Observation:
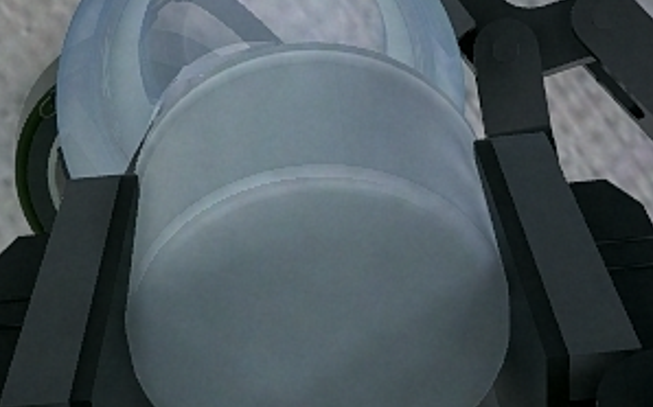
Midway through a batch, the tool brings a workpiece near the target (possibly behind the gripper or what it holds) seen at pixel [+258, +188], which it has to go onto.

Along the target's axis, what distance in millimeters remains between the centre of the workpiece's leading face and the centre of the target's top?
Can't tell exactly from nearly end-on: about 4 to 18 mm. A look from the side would help.
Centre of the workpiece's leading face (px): [310, 203]
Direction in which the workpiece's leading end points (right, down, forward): [-0.03, -0.56, 0.83]
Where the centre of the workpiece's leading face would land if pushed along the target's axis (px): [308, 188]
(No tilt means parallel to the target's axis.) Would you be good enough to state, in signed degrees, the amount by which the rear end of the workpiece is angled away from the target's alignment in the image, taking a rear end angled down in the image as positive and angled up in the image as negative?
+20°
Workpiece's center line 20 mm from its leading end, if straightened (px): [317, 254]
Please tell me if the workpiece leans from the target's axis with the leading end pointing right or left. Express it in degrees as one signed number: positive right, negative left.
0
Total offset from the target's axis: 5.1 mm
